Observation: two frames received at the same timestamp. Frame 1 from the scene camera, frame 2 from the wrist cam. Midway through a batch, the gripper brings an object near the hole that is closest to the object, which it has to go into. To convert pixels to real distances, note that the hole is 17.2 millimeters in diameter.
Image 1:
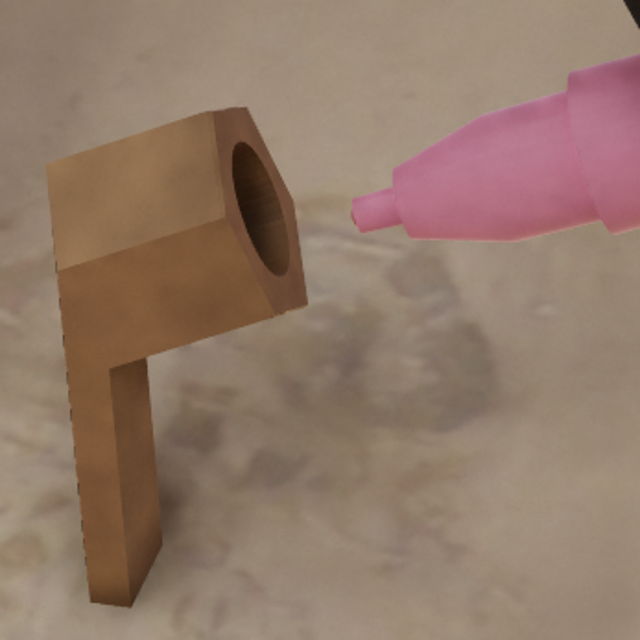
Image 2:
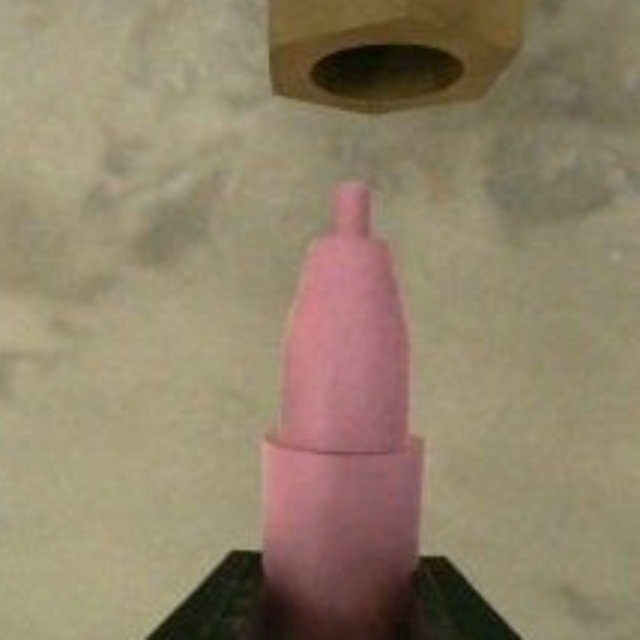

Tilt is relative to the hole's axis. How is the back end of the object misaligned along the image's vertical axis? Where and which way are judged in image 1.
Tilted down
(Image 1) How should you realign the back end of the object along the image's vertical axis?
Tilt it up
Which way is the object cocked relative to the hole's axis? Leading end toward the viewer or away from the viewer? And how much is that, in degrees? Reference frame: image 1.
toward, 1°
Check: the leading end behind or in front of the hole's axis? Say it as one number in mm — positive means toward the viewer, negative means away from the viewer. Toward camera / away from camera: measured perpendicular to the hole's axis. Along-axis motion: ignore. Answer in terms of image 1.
1
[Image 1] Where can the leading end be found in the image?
(350, 218)
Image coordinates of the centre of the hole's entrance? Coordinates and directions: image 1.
(260, 209)
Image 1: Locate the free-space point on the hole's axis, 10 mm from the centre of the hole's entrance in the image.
(336, 185)
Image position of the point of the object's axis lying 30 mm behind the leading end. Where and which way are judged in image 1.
(586, 154)
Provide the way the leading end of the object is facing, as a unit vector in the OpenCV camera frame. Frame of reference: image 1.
[-0.94, 0.25, 0.24]
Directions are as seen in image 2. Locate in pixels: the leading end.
(352, 180)
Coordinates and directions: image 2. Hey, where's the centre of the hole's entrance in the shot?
(385, 75)
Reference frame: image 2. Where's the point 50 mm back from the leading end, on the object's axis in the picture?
(339, 584)
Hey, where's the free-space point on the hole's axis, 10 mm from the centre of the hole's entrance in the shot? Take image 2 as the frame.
(383, 166)
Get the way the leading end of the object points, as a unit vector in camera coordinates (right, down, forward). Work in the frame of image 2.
[0.02, -0.99, -0.15]
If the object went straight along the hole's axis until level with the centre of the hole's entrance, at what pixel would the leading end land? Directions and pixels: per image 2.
(354, 84)
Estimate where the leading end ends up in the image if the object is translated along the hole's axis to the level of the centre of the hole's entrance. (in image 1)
(268, 244)
